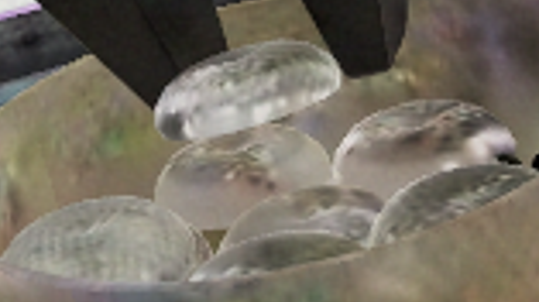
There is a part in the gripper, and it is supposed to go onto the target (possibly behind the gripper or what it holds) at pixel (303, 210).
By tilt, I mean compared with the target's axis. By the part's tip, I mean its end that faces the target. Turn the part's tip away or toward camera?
away
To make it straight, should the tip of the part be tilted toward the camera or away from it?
The tip should be tilted 10.9° away from the camera.
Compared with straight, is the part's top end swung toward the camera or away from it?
The top end is swung away from the camera.
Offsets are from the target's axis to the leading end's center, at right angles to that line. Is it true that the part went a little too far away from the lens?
Yes
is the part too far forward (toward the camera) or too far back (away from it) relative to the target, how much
too far back, 5.7 mm
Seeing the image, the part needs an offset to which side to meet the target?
The right
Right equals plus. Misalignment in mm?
-2.1 mm
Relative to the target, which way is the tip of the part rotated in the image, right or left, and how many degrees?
Right, 3.7 degrees
